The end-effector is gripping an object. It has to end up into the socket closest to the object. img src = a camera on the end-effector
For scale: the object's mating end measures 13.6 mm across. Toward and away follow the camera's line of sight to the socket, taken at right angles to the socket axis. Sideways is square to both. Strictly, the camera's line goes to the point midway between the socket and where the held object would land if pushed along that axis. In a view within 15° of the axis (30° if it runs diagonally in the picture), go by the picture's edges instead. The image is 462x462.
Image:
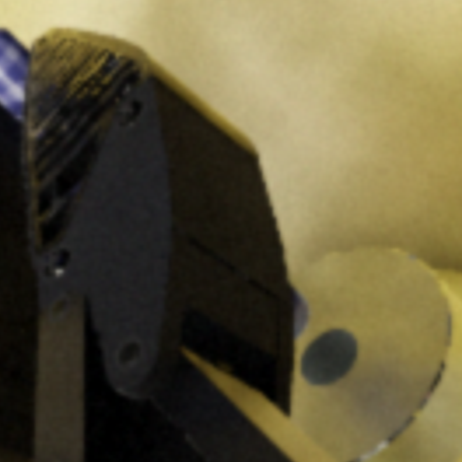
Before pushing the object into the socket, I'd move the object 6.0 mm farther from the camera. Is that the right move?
Not yet. That move goes the wrong way. Tilt the object's tail end 9.2° closer to the camera, pivoting on its leading end. Move the object 6.0 mm closer to the camera. Then slide it straight in.
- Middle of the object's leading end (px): [295, 330]
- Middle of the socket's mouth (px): [328, 357]
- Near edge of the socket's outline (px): [347, 372]
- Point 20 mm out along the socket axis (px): [282, 317]
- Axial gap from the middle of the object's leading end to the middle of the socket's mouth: 7.9 mm
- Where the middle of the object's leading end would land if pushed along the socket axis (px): [313, 345]
